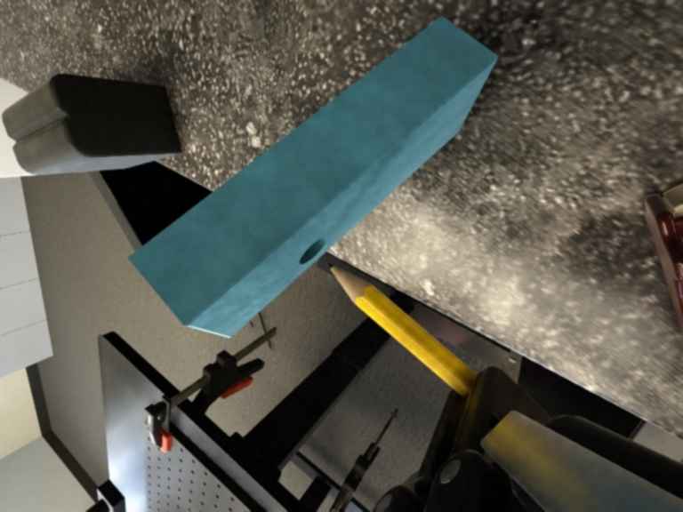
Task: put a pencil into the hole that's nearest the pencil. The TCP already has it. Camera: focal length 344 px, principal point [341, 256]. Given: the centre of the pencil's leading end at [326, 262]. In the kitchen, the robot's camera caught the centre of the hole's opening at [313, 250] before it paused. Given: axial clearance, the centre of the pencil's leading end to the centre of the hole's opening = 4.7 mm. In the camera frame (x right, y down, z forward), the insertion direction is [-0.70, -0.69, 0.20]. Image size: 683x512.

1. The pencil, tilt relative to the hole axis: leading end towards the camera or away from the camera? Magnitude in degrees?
towards, 7°
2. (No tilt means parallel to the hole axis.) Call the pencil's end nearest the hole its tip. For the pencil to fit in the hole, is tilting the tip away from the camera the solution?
Yes
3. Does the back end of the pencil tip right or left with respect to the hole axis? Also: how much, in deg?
right, 4°
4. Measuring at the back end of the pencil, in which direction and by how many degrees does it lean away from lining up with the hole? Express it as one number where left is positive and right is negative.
-4°
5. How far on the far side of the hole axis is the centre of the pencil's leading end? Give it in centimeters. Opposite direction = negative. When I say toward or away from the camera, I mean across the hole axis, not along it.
0.28
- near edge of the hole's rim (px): [309, 246]
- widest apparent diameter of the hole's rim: 38 px
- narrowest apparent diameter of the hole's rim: 10 px
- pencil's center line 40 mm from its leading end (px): [430, 351]
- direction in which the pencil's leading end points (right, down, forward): [-0.76, -0.65, 0.08]
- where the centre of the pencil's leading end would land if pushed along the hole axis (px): [316, 251]
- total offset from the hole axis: 0.28 cm
